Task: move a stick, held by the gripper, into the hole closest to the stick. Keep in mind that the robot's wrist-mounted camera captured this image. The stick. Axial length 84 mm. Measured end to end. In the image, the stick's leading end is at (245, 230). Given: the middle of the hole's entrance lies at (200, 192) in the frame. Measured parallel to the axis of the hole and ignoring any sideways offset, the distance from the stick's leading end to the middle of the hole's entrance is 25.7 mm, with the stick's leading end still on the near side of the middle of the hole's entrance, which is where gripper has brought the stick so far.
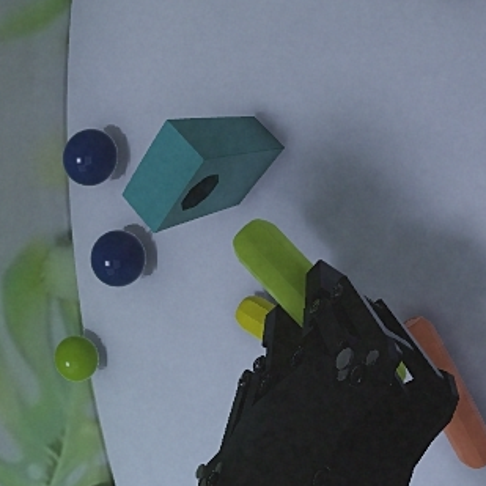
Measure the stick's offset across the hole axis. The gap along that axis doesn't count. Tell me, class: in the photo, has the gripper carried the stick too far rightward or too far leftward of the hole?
It has carried it too far rightward.
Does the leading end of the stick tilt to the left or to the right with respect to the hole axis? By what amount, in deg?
left, 1 degree
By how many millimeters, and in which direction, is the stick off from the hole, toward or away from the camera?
3.5 mm toward the camera
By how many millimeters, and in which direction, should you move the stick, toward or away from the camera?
3.5 mm away from the camera
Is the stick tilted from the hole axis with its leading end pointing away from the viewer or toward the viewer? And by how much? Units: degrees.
0 degrees
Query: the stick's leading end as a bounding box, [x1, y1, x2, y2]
[230, 216, 259, 244]
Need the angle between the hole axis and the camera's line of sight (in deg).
70 degrees
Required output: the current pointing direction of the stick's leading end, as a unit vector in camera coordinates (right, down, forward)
[-0.69, -0.72, 0.02]
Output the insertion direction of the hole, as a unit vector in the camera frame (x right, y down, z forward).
[-0.68, -0.73, 0.02]
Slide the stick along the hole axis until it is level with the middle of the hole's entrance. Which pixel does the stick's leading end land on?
(203, 185)
